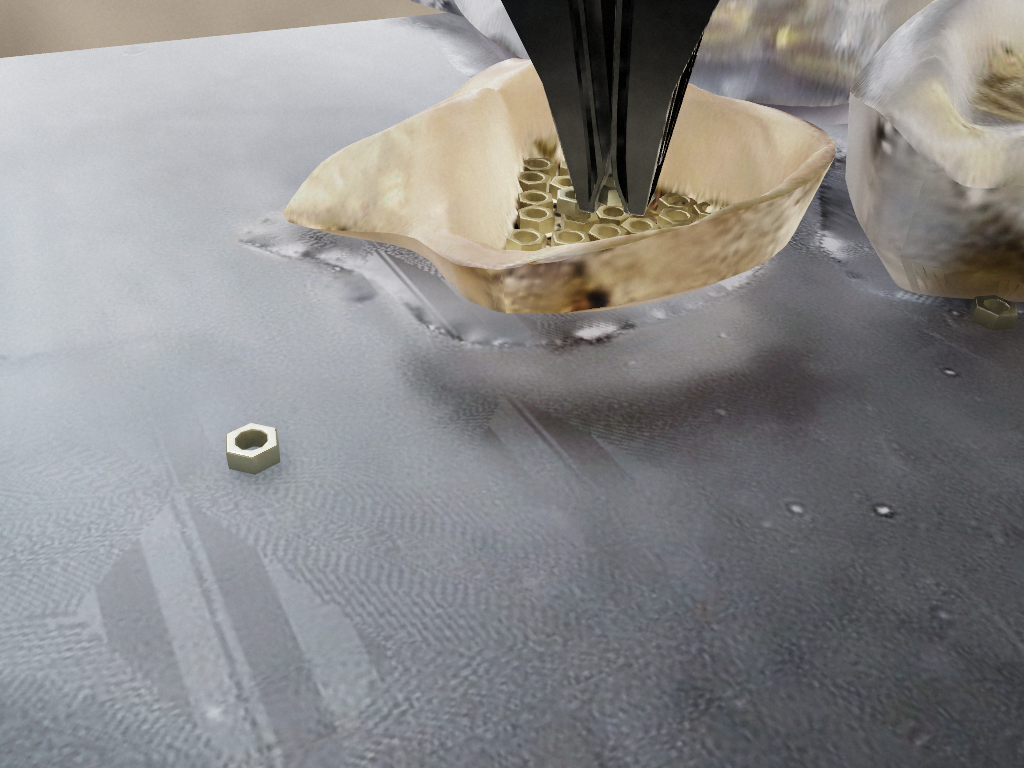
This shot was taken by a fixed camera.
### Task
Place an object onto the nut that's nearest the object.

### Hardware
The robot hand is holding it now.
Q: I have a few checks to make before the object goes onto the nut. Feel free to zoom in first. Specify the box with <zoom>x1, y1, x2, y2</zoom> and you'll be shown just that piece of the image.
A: <zoom>560, 150, 660, 250</zoom>
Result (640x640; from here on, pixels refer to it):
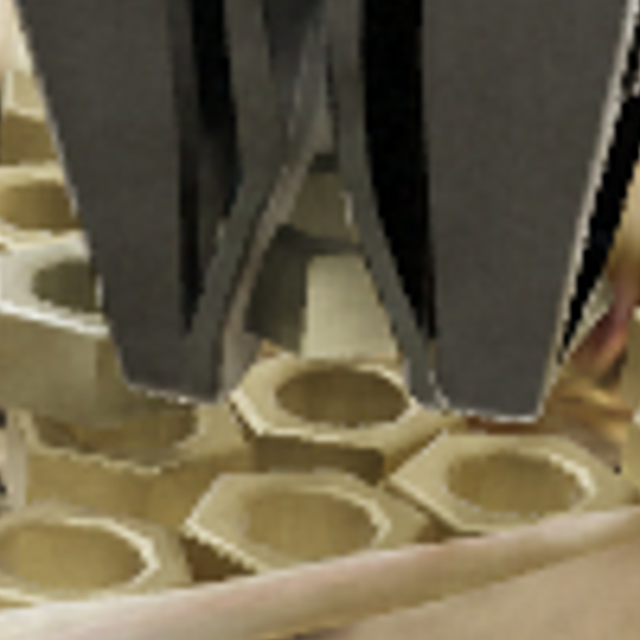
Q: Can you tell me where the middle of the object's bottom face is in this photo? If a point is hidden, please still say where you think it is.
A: [334, 303]
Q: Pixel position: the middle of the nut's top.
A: [308, 519]
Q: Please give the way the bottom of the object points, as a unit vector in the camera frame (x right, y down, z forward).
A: [0.00, 0.78, 0.63]
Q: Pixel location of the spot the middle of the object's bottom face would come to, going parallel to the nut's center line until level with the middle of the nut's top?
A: [309, 523]
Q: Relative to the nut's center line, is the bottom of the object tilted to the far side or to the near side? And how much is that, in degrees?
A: Far side, 3°
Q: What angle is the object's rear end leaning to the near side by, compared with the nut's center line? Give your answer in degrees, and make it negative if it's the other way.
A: 3
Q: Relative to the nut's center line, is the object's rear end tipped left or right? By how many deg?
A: Left, 2°
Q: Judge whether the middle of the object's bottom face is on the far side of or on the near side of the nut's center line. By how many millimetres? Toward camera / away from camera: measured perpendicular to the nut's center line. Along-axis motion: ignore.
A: Near side, 0.3 mm
